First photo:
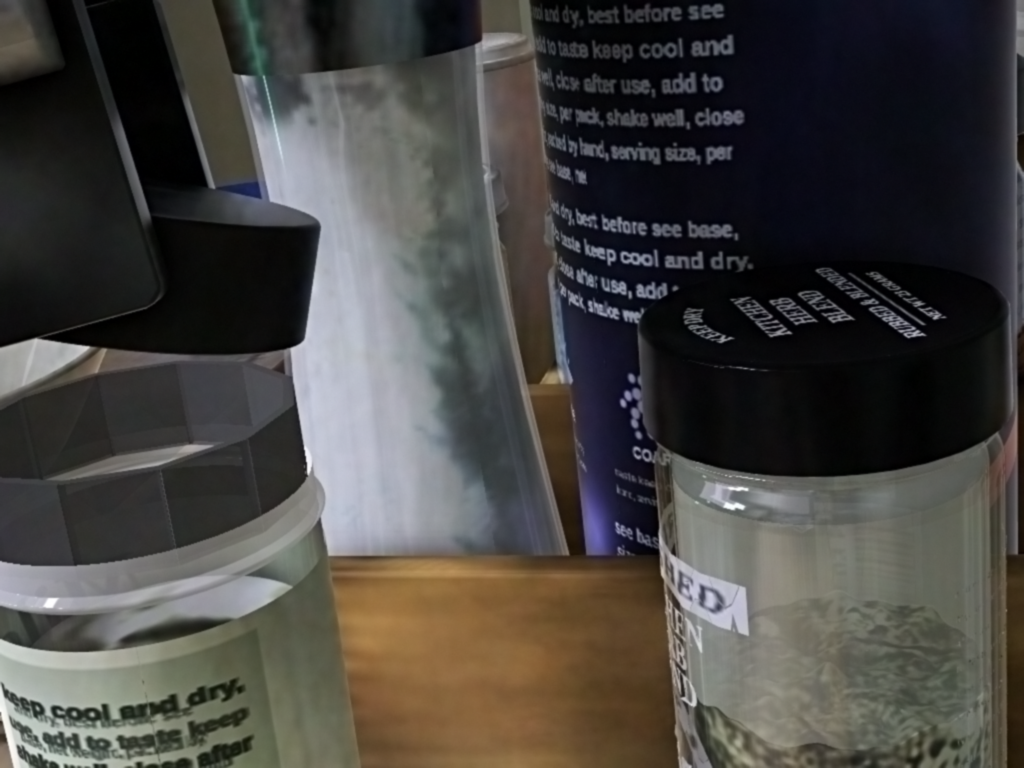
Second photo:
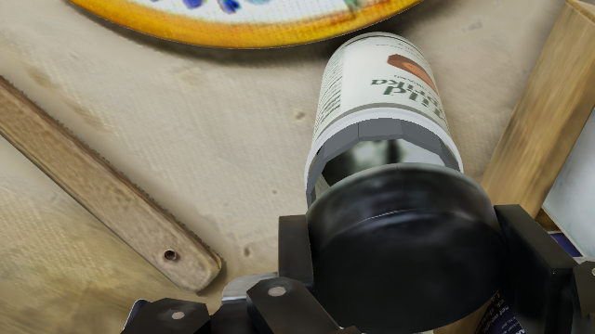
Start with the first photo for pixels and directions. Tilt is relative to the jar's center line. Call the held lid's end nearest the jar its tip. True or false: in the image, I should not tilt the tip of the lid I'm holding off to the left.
True
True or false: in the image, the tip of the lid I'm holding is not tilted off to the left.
False
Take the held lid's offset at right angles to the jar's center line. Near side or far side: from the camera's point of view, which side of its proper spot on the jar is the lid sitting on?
Far side
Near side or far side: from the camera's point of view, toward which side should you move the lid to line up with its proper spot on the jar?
Near side
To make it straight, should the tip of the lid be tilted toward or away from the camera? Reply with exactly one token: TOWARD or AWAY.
AWAY
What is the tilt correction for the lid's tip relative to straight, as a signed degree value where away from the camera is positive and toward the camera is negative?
+3°
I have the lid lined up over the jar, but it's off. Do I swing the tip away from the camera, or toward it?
Away from the camera.
